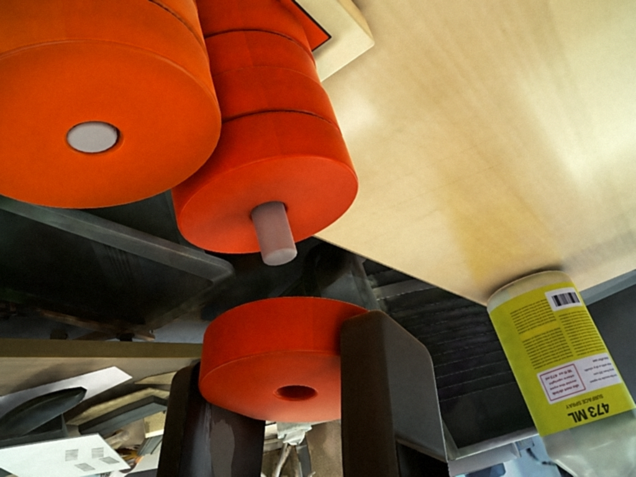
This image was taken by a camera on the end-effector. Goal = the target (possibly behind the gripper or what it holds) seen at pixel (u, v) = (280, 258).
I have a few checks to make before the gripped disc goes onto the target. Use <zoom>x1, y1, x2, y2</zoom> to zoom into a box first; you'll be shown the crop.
<zoom>150, 177, 450, 477</zoom>
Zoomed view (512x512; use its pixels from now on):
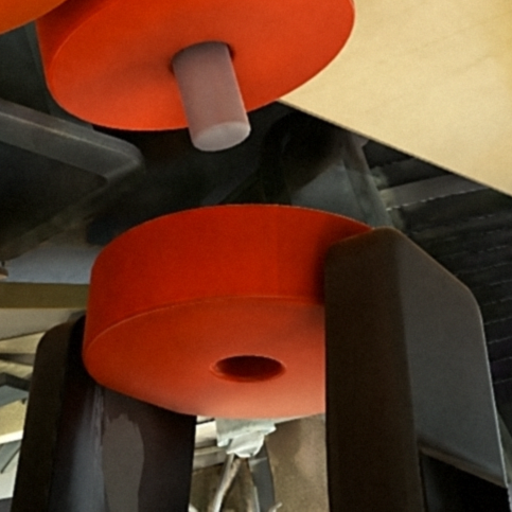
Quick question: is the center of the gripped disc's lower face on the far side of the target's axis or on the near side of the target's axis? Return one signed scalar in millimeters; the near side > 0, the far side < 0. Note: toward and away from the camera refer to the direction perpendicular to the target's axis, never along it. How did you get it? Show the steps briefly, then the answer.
Leading end at [253, 281], target at [222, 139]
Gap along the axis ≈ 14.6 mm
Pushed straight on, it lands at [223, 167]
Its miss has a component of 28.2 px to the far side
Scale that way ≈ 3.26 px/mm
Offset = 28.2 / 3.26 = 8.7 mm
Answer: -8.7
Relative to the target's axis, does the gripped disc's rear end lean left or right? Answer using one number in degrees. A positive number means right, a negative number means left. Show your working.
Leading end at [253, 281]
10 mm back along its center line: [253, 365]
If it were straight, that would be at [276, 366]
The difference has a component of 22.1 px left
At about 9.11 px/mm, that's 22.1 / 9.11 = 2.4 mm
Its rear end leans asin(2.4 / 10) = 14° that way, so its leading end points right
Answer: -14
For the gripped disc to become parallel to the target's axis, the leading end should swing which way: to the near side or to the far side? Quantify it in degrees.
near side, 11 degrees
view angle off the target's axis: 67 degrees
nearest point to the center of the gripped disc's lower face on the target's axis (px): [254, 259]
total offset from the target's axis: 8.7 mm
